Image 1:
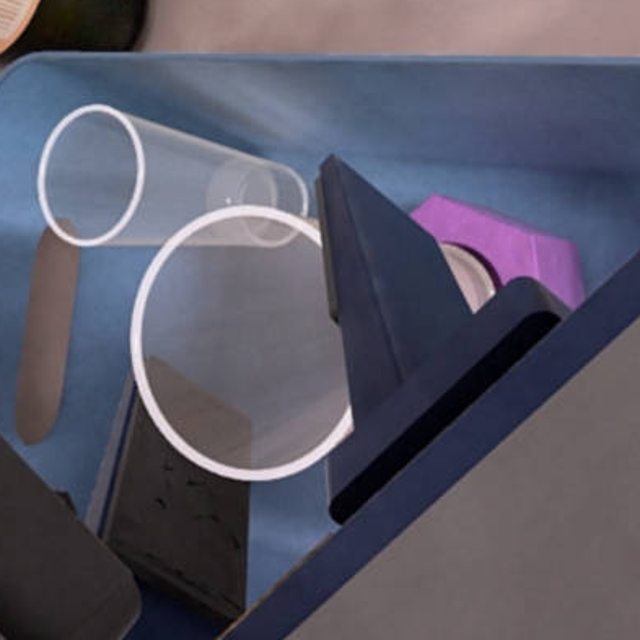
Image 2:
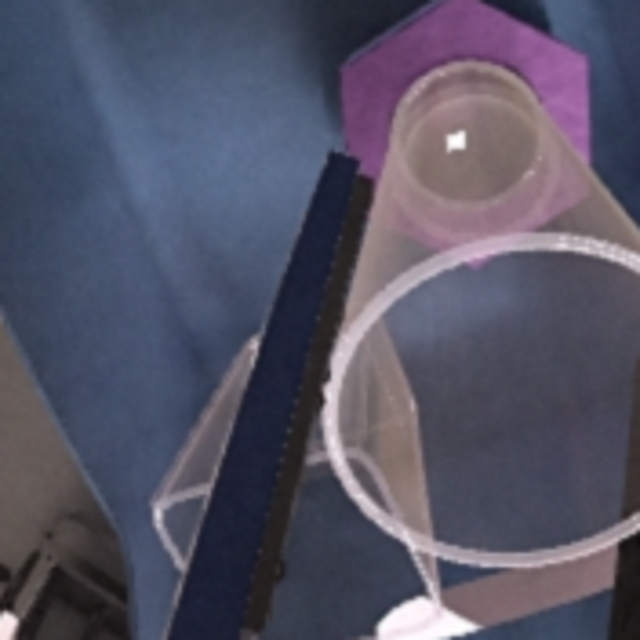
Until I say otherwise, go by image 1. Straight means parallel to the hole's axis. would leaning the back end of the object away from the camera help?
yes

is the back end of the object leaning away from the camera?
no

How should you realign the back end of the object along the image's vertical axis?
Tilt it up
